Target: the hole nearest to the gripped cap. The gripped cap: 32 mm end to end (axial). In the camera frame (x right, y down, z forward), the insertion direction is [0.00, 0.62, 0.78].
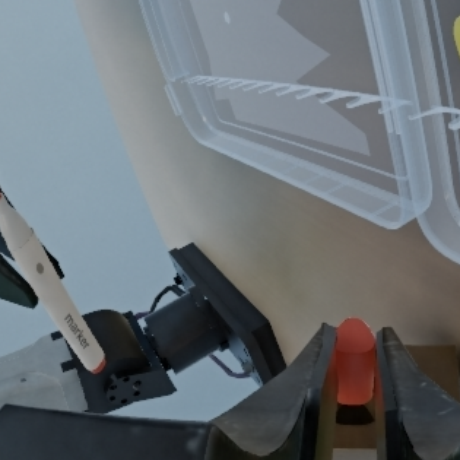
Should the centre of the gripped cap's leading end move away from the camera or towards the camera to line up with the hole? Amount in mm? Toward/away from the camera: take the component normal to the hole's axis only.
Towards, 2 mm
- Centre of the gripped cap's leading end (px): (352, 389)
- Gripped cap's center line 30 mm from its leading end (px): (353, 340)
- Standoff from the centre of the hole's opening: 6 mm
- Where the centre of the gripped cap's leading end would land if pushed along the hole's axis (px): (352, 397)
